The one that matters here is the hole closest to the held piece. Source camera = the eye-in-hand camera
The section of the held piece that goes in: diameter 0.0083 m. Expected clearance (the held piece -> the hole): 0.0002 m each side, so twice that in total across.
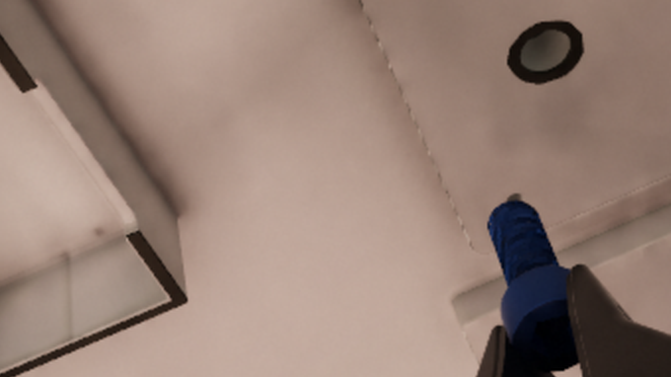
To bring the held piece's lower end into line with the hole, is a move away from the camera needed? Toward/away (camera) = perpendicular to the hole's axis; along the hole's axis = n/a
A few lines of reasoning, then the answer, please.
Leading end at (513, 221), hole at (546, 52)
Gap along the axis ≈ 19.2 mm
Pushed straight in, it lands at (480, 145)
Its miss has a component of 54.9 px away from the camera
Scale that way ≈ 4.49 px/mm
Offset = 54.9 / 4.49 = 12.2 mm
Answer: No

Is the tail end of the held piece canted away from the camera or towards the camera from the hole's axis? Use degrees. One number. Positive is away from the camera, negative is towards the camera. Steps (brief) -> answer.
If it were straight, the held piece would be seen about 47° from end-on
It's seen about 37° from end-on
Its tail end leans 47 - 37 = 10° towards the camera, so its leading end points away from the camera
Answer: -10

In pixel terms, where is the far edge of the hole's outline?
(554, 71)

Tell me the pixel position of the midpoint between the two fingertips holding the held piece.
(566, 325)

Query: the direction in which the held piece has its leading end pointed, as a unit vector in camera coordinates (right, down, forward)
[-0.22, -0.44, 0.87]
